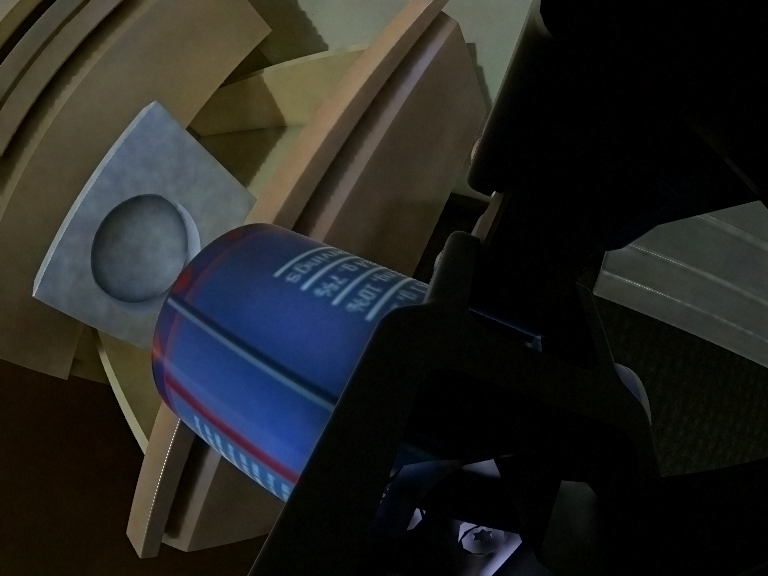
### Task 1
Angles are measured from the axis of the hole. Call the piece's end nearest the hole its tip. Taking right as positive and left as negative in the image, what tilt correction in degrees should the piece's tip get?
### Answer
10°
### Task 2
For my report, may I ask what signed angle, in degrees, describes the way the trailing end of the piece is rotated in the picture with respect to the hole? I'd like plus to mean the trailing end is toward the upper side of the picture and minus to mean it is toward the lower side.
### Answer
-11°
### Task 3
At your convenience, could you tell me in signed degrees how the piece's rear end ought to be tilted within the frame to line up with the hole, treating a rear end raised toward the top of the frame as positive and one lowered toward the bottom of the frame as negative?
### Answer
+11°
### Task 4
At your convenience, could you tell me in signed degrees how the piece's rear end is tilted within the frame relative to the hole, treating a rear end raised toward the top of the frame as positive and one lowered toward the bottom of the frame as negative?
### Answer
-11°
